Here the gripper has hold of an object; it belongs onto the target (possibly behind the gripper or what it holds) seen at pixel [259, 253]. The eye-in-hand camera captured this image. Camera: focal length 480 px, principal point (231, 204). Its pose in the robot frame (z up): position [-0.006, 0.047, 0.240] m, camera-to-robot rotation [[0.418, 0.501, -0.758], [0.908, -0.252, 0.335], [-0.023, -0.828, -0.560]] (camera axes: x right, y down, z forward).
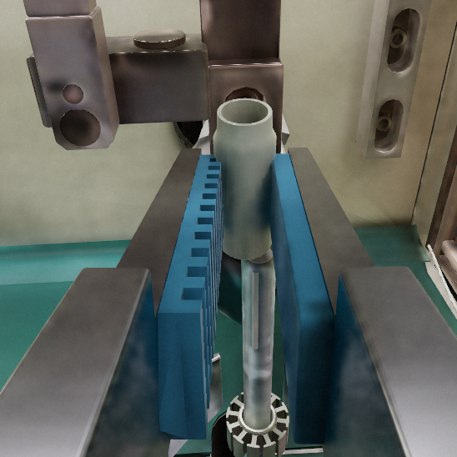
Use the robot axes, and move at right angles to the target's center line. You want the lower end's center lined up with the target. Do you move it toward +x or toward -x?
+x

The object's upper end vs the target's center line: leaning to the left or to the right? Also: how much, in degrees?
Right, 0.2°

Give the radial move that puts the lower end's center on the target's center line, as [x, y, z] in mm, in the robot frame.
[1.4, 2.5, 0.0]

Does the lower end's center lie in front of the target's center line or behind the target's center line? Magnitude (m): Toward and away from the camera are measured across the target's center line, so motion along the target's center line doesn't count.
Behind, 0.0001 m

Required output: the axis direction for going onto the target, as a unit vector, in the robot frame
[0.00, 0.00, -1.00]

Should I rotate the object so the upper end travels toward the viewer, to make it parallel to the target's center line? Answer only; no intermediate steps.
No

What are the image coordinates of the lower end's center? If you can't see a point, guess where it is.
(245, 241)

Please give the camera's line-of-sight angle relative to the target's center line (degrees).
50.1°

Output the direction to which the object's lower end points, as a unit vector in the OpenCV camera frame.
[0.02, 0.76, 0.65]

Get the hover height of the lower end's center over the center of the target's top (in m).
0.0031 m

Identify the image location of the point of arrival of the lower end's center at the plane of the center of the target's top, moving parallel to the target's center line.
(245, 253)

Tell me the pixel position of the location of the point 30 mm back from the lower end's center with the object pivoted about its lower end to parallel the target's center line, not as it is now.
(244, 105)
